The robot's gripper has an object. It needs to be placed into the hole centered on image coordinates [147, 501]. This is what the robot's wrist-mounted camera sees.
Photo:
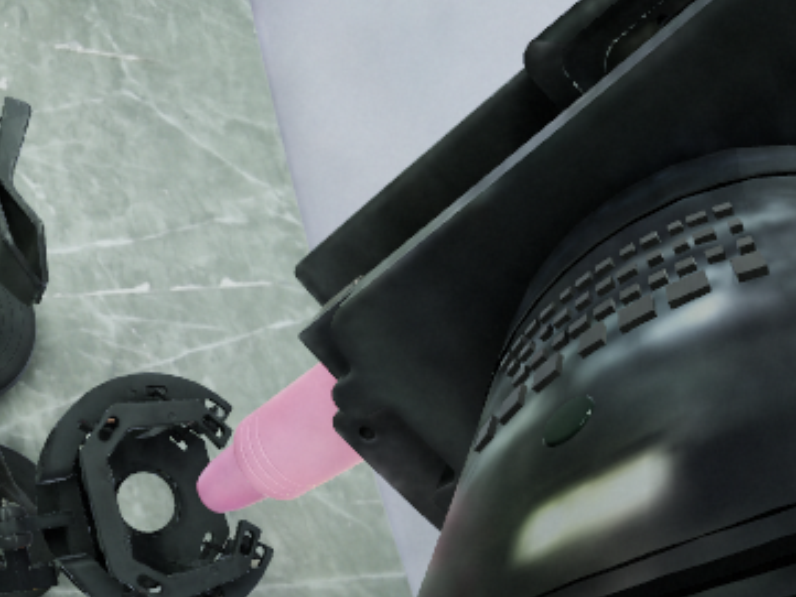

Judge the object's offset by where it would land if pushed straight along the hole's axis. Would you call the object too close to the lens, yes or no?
No

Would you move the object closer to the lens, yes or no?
Yes

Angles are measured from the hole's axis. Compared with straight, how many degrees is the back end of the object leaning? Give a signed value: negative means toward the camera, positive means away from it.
+15°

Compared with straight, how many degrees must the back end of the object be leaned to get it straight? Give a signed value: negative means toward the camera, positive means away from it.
-15°

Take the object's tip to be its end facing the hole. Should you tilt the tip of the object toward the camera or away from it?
away

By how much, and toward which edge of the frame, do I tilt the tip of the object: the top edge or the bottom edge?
14° toward the top edge
